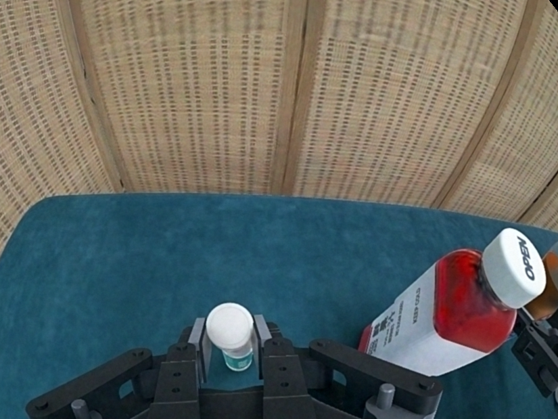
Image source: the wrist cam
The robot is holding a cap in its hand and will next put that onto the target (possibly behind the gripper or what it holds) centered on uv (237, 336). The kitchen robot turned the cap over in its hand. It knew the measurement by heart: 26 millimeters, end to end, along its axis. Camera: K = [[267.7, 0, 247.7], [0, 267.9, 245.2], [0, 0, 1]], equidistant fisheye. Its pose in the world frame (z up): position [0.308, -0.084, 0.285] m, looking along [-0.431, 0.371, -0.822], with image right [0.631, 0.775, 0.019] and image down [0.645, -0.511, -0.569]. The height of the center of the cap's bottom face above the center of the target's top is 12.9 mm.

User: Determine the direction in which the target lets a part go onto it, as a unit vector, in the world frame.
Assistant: [0.00, 0.00, -1.00]
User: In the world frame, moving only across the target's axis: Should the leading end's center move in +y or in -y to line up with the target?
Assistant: +y
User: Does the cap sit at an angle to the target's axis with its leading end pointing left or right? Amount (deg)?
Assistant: Left, 1°
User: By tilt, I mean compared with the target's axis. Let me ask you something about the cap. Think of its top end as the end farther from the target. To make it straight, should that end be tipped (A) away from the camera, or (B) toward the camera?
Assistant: A
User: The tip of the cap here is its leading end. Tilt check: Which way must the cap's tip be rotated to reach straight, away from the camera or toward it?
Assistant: The tip must be rotated 10° toward the camera.
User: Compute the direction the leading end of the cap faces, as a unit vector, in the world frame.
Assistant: [-0.16, 0.08, -0.98]
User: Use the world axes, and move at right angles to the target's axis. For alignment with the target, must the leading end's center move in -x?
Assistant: No
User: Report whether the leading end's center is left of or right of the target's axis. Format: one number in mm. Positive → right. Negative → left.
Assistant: -4.0
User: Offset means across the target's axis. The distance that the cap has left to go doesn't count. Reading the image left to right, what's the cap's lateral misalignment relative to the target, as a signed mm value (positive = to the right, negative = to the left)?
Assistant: -4.0 mm
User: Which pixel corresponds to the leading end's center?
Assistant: (230, 331)
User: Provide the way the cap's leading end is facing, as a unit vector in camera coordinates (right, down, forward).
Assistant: [-0.06, 0.42, 0.91]
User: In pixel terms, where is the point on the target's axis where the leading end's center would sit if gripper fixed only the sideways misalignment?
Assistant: (236, 331)
